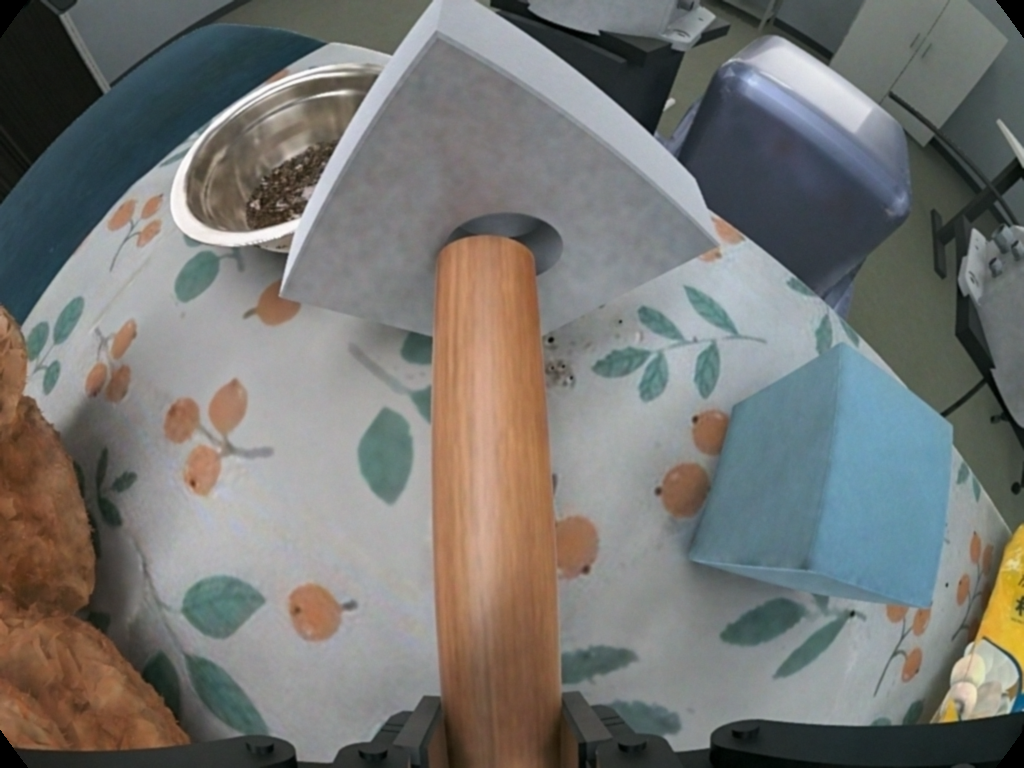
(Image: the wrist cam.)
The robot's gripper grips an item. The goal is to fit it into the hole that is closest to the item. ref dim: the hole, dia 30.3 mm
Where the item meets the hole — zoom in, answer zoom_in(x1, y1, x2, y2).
zoom_in(150, 170, 690, 710)
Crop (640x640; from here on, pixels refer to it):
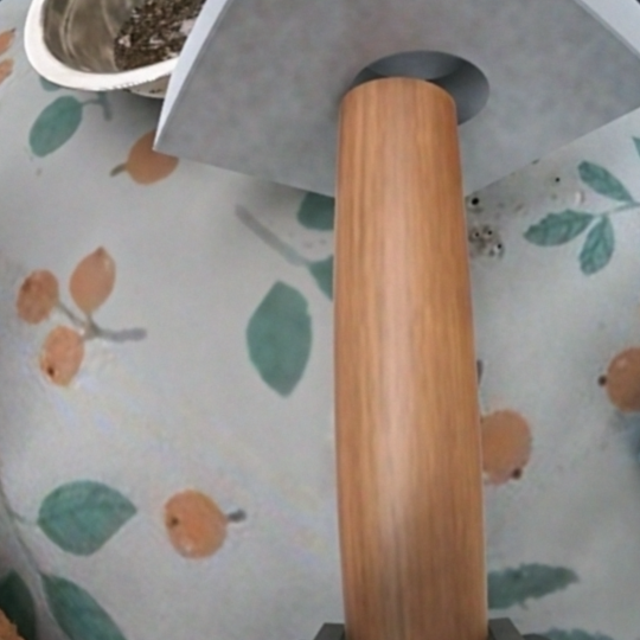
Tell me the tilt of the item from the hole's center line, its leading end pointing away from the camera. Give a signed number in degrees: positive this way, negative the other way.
-4
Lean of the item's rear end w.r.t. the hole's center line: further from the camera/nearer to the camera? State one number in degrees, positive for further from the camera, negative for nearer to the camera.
4
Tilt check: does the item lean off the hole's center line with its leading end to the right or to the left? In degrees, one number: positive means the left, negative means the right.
-1
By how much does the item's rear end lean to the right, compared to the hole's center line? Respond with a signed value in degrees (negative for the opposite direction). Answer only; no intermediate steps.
-1
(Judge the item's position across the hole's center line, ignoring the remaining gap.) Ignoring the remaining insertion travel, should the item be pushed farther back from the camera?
No.
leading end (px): (397, 109)
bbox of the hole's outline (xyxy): [349, 50, 489, 133]
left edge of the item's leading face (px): (339, 111)
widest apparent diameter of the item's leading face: 116 px
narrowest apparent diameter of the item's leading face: 60 px
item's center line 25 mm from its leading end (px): (399, 215)
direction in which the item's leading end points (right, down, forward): [-0.04, -0.97, 0.26]
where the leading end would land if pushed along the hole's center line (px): (397, 105)
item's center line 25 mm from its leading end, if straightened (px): (400, 212)
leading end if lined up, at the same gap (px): (419, 100)
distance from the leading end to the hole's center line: 6 mm
